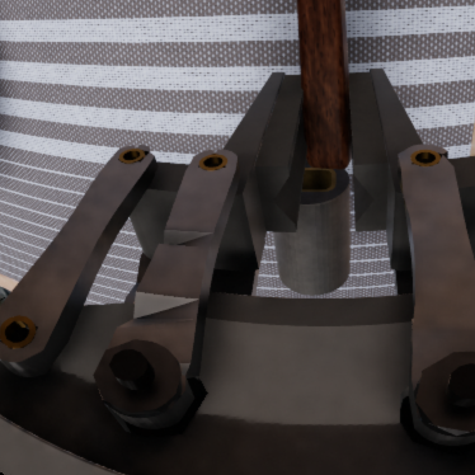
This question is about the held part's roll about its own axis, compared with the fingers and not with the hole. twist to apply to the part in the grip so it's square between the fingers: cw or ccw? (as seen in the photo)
ccw
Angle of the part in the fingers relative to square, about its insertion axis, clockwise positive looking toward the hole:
+13°
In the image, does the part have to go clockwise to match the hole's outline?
No.
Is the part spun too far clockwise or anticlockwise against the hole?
clockwise
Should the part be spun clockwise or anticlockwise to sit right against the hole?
anticlockwise
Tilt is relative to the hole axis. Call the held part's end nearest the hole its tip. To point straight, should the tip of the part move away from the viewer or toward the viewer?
away
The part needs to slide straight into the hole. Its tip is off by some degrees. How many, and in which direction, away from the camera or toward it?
8 degrees, toward the camera.
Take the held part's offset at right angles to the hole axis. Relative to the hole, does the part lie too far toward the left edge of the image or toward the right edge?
It lies too far toward the right edge.
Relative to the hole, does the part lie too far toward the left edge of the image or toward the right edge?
It lies too far toward the right edge.
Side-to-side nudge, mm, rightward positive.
-8 mm
